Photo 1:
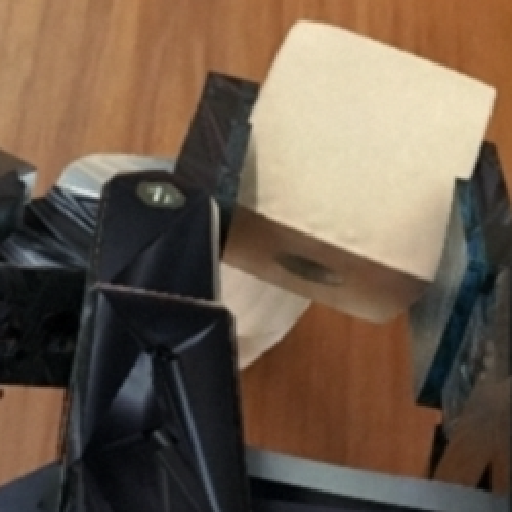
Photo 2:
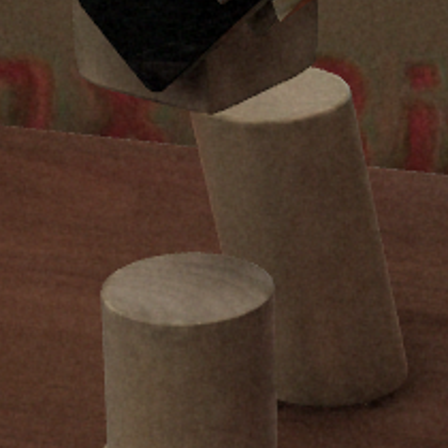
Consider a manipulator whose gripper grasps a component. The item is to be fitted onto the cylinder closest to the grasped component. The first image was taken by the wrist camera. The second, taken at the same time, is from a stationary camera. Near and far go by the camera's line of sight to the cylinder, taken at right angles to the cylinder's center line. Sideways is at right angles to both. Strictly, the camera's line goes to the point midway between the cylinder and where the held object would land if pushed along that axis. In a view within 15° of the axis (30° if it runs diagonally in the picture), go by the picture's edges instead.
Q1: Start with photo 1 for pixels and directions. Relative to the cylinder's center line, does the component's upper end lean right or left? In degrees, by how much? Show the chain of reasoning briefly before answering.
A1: Bottom at (324, 207)
30 mm back along its center line: (366, 139)
If it were straight, that would be at (363, 140)
The difference has a component of 2.0 px right
At about 7.96 px/mm, that's 2.0 / 7.96 = 0.3 mm
Its upper end leans asin(0.3 / 30) = 1° that way, so its bottom points left
So: Right, 1°

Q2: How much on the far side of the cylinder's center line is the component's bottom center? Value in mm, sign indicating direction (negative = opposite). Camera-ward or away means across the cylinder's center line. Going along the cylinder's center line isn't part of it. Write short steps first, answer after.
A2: Photo 1: bottom at (324, 207), cylinder at (244, 259)
Photo 2: bottom at (196, 74), cylinder at (187, 287)
Let g be the gap along the axis, d the offset away from photo 1's camera, and s the offset to the right in photo 1
s ≈ 8.2 mm
In photo 1 it looks 11.8 mm out along the axis: 0.25 g + 0.96 d - 0.08 s = 11.8
In photo 2 it looks 34.6 mm out along the axis: 0.91 g + 0.29 d + 0.31 s = 34.6
Solving: g = 33.9 mm, d = 4.1 mm
So: 4.1

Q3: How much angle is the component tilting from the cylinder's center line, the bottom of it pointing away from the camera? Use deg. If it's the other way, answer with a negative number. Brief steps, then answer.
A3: Bottom at (324, 207)
30 mm back along its center line: (366, 139)
If it were straight, that would be at (363, 140)
The difference has a component of 1.8 px farther from the camera
At about 7.31 px/mm, that's 1.8 / 7.31 = 0.2 mm
Its upper end leans asin(0.2 / 30) = 0° that way
So: 0
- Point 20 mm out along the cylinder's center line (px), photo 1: (255, 230)
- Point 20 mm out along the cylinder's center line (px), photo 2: (183, 175)
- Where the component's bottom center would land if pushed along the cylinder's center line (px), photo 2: (203, 264)
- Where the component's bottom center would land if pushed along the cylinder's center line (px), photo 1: (294, 259)

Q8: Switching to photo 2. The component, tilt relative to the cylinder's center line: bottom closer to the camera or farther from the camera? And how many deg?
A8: Closer, 1°
